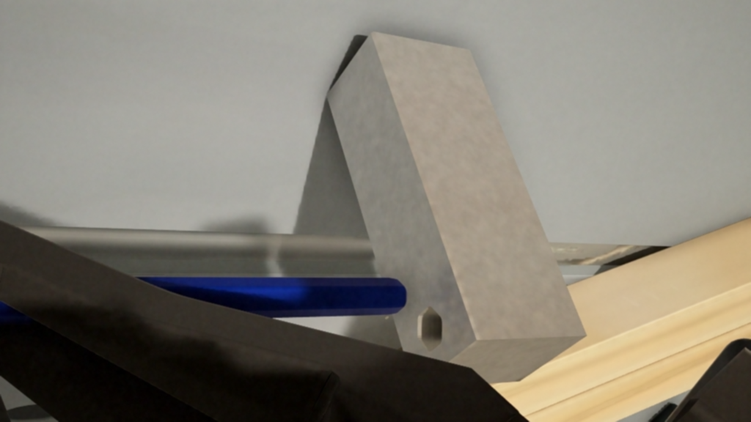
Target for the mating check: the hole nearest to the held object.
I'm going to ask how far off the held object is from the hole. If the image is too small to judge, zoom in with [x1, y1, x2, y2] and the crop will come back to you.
[270, 190, 470, 390]
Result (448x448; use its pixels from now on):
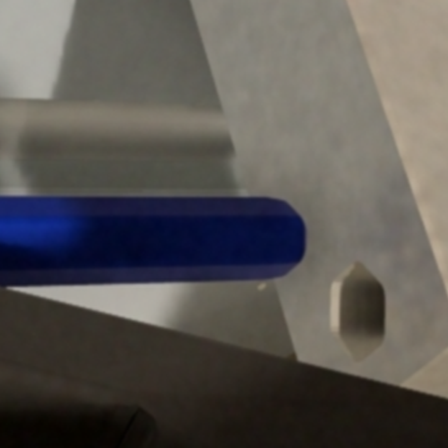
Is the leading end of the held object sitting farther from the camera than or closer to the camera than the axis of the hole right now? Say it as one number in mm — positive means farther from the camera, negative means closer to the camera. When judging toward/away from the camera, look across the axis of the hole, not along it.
1.5
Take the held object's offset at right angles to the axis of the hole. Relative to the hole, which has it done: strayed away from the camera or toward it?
away
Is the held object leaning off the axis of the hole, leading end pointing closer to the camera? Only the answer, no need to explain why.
no
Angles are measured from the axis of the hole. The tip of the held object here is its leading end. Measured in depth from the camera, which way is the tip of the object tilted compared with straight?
Away from the camera
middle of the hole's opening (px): (357, 311)
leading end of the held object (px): (294, 238)
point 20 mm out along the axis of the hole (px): (144, 318)
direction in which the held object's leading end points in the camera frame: [0.82, 0.05, 0.57]
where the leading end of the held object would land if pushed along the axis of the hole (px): (344, 237)
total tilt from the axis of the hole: 2°
